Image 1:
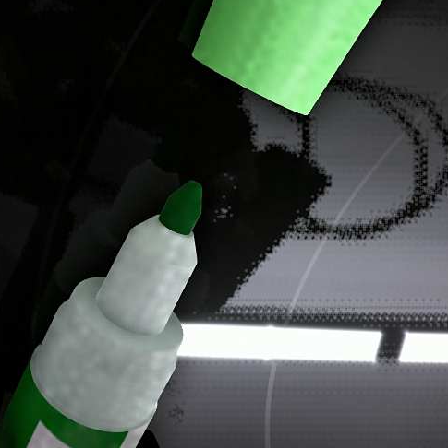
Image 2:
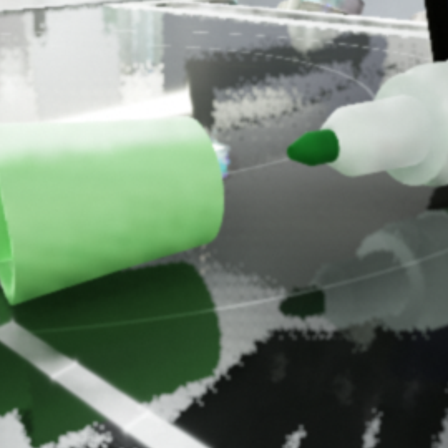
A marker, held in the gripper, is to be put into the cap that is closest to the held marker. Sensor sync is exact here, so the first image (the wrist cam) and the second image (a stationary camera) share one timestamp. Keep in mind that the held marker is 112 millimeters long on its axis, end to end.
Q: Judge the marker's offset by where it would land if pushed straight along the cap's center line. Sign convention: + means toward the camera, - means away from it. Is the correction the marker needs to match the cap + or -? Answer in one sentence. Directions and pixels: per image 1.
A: The correction is -.
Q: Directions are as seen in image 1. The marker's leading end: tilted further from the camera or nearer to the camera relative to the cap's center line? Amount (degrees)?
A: Further, 1°
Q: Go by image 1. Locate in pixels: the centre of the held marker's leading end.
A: (196, 183)
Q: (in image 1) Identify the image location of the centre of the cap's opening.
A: (249, 84)
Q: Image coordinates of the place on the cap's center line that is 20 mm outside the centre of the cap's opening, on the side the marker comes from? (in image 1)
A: (175, 227)
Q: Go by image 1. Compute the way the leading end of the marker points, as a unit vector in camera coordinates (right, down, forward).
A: [0.44, -0.87, -0.24]
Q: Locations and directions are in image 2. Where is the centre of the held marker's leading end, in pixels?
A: (289, 153)
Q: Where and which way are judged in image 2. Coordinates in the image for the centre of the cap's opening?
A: (193, 180)
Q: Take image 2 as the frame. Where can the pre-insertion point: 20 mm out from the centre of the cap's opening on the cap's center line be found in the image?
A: (330, 157)
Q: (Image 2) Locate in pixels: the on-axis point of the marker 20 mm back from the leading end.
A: (411, 129)
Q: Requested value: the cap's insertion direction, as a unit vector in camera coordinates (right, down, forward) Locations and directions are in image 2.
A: [-0.89, 0.18, -0.42]
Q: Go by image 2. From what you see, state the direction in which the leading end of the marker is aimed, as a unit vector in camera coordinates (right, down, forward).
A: [-0.89, 0.20, -0.41]
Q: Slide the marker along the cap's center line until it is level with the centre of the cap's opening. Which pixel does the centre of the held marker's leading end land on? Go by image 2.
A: (195, 168)
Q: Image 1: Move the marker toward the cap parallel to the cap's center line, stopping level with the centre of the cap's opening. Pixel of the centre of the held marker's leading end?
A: (247, 84)
